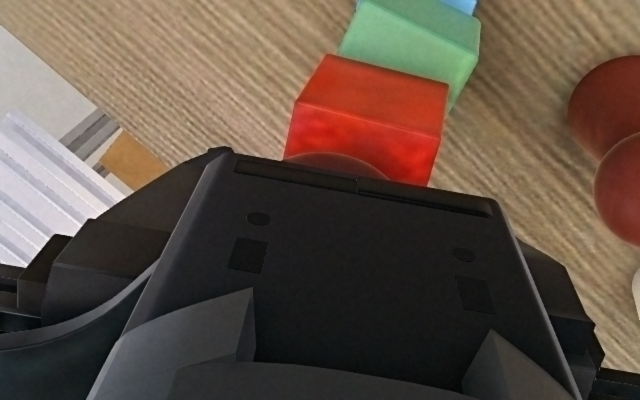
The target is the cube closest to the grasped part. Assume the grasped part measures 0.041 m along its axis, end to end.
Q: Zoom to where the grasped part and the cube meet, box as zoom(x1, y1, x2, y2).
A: zoom(190, 0, 560, 370)
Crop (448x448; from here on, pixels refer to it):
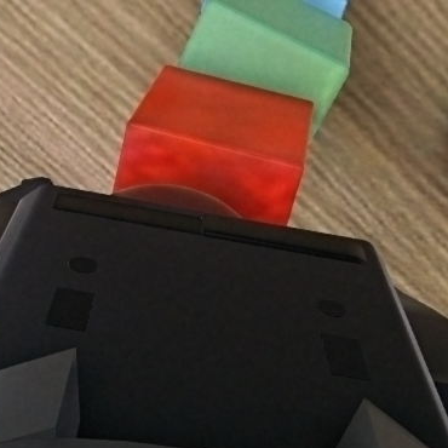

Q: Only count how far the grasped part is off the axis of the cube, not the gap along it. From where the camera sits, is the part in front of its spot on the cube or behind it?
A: behind

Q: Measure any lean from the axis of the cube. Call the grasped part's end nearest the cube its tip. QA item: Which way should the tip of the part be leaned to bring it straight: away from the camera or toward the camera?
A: The tip should be leaned 13° away from the camera.

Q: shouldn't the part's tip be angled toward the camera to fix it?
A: no

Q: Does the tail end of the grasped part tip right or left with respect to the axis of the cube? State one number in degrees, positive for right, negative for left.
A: +9

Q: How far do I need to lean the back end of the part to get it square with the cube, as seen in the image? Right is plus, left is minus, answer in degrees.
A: -9°

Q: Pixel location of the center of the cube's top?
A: x=195, y=223

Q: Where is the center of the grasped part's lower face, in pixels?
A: x=167, y=250

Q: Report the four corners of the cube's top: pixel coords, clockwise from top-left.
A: x=126, y=116, x=310, y=169, x=258, y=321, x=94, y=271

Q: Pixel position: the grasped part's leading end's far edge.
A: x=143, y=307

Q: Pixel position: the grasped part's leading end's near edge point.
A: x=195, y=184

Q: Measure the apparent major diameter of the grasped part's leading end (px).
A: 189 px

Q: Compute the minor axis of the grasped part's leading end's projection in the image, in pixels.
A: 131 px

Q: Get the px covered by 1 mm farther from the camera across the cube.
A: 5.3

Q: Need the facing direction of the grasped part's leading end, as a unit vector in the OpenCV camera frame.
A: [0.12, -0.70, 0.70]

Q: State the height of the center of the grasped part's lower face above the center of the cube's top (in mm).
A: 9.3 mm

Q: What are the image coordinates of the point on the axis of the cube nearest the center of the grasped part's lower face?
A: x=185, y=251

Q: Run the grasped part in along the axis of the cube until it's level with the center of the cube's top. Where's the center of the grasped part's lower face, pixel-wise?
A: x=178, y=222
